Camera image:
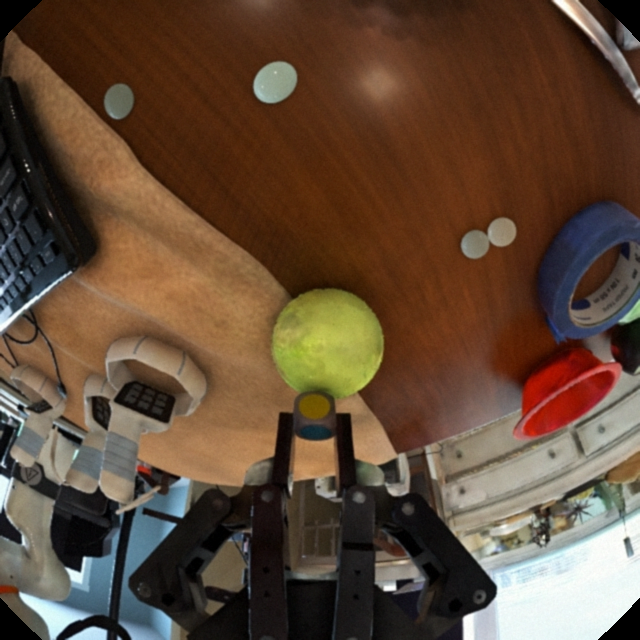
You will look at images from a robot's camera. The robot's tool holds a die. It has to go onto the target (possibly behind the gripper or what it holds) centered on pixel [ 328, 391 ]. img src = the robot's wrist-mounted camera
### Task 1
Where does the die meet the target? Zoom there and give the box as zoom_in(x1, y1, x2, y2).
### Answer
zoom_in(280, 360, 380, 460)
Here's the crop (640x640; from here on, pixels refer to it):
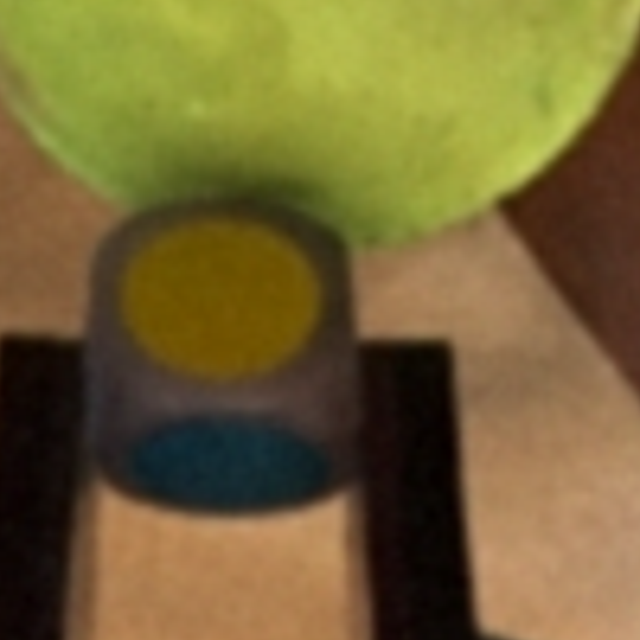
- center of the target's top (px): (307, 201)
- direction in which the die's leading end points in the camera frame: [-0.01, -0.64, 0.77]
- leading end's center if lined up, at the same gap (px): (308, 233)
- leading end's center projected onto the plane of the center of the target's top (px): (223, 229)

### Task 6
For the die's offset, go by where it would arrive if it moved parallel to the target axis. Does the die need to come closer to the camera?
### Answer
Yes.

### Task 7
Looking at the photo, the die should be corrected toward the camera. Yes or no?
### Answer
Yes
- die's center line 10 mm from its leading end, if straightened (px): (221, 369)
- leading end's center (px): (223, 260)

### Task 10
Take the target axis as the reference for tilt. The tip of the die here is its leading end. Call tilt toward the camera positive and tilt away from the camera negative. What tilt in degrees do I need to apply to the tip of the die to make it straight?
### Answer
+3°

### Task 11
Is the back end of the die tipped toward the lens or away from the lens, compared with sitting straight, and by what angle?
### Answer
Toward the lens, 3°

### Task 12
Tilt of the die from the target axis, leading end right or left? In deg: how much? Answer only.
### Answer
0°
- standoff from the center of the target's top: 3.0 mm
